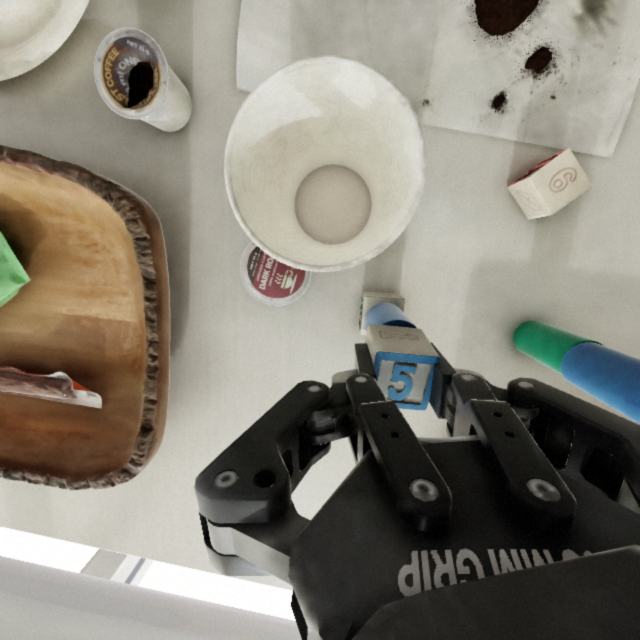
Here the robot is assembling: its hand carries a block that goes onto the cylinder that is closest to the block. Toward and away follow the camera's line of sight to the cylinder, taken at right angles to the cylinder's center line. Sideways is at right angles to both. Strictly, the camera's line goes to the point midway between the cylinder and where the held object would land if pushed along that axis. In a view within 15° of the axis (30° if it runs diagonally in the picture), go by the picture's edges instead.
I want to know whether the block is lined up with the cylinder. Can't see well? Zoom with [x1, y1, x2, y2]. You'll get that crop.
[310, 260, 450, 400]
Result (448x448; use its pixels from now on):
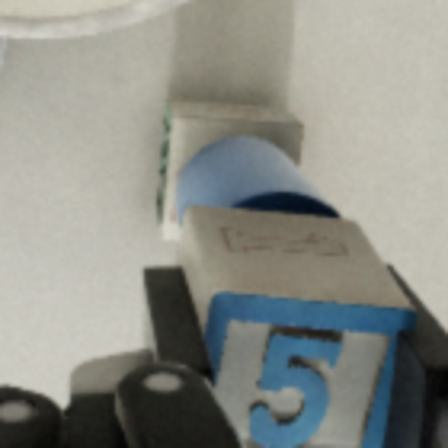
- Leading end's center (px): (257, 291)
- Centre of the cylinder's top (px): (278, 273)
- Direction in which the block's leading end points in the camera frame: [0.02, -0.38, 0.92]
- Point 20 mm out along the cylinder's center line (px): (298, 310)
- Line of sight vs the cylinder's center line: 19°
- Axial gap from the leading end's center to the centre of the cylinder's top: 5.2 mm
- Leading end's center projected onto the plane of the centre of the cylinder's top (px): (253, 282)
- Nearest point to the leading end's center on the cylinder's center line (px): (283, 282)

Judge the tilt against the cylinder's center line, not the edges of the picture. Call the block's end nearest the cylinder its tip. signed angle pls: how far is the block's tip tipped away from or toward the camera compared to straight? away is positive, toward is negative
-11°

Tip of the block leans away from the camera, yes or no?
No

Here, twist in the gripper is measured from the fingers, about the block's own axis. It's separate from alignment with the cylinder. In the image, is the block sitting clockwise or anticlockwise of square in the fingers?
clockwise

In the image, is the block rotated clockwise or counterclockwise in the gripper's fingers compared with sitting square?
clockwise

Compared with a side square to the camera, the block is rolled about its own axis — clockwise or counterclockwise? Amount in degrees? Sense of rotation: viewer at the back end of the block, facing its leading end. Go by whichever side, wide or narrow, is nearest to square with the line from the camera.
Clockwise, 29°
